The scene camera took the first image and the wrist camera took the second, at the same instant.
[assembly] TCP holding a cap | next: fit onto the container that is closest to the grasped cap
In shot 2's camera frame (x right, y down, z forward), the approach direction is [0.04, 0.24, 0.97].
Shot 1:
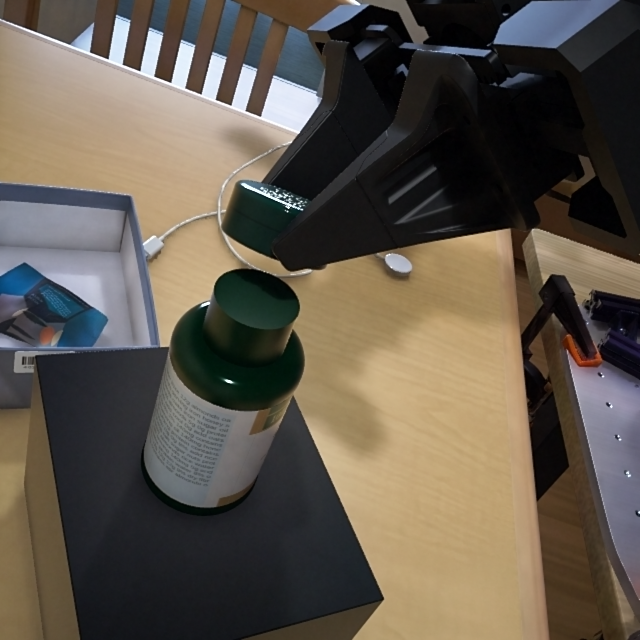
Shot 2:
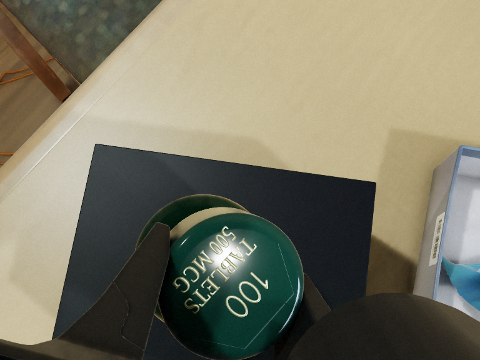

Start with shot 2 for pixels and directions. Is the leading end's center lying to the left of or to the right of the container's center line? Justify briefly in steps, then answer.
Leading end at (219, 273), container at (193, 253)
Gap along the axis ≈ 13.9 mm
Pushed straight on, it lands at (223, 277)
Its miss has a component of 29.9 px to the right
Scale that way ≈ 3.13 px/mm
Offset = 29.9 / 3.13 = 9.6 mm
Answer: Right
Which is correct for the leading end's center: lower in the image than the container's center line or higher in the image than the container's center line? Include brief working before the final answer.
Leading end at (219, 273), container at (193, 253)
Gap along the axis ≈ 13.9 mm
Pushed straight on, it lands at (223, 277)
Its miss has a component of 23.3 px toward the bottom of the picture
Scale that way ≈ 3.16 px/mm
Offset = 23.3 / 3.16 = 7.4 mm
Answer: Lower
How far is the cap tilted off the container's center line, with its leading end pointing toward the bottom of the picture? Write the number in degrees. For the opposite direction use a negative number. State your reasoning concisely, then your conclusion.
Leading end at (219, 273)
10 mm back along its center line: (228, 282)
If it were straight, that would be at (217, 271)
The difference has a component of 10.8 px toward the bottom of the picture
At about 3.67 px/mm, that's 10.8 / 3.67 = 2.9 mm
Its tail end leans asin(2.9 / 10) = 17° that way, so its leading end points toward the top of the picture
Answer: -17
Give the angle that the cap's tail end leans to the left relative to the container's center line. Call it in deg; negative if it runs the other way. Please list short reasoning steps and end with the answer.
Leading end at (219, 273)
10 mm back along its center line: (228, 282)
If it were straight, that would be at (217, 271)
The difference has a component of 10.8 px to the right
At about 3.62 px/mm, that's 10.8 / 3.62 = 3.0 mm
Its tail end leans asin(3.0 / 10) = 17° that way, so its leading end points to the left
Answer: -17
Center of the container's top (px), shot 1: (257, 297)
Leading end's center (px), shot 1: (273, 247)
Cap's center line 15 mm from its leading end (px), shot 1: (289, 207)
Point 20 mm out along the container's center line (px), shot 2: (185, 246)
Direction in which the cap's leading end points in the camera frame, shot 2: [-0.26, -0.07, 0.96]
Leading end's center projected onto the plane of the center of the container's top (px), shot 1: (263, 277)
